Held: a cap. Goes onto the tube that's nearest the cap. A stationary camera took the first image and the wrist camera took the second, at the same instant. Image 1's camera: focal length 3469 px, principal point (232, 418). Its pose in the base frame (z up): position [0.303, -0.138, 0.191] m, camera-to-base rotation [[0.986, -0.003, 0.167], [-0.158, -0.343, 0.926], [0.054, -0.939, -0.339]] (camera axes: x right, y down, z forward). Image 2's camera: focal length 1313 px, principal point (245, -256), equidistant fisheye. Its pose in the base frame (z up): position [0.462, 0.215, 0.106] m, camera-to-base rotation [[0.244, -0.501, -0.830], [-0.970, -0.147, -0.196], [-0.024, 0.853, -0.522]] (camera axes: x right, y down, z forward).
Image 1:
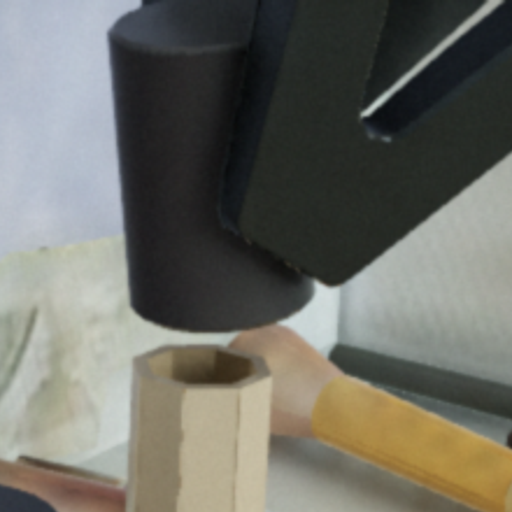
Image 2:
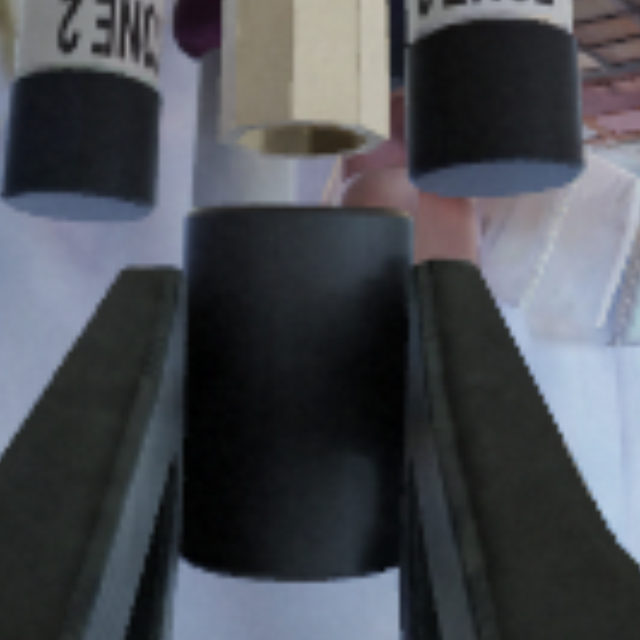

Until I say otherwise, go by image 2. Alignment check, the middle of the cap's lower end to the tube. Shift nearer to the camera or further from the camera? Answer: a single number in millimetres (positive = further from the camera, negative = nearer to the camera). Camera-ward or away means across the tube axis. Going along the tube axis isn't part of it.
2.1

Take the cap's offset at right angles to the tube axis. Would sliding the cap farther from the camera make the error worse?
No

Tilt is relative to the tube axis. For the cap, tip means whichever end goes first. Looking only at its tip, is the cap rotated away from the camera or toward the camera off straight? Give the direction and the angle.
Toward the camera, 8°

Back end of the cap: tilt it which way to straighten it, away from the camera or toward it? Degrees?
Toward the camera, 8°
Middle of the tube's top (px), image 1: (202, 366)
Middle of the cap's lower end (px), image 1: (223, 301)
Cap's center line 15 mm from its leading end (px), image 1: (212, 158)
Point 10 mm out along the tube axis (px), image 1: (207, 270)
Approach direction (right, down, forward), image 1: [-0.05, 0.94, 0.34]
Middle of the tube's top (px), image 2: (304, 141)
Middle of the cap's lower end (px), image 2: (299, 211)
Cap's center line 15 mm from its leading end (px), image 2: (295, 393)
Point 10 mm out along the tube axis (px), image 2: (302, 257)
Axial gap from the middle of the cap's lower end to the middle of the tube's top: 6.5 mm
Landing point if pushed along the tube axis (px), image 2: (299, 135)
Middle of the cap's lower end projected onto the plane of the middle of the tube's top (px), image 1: (219, 363)
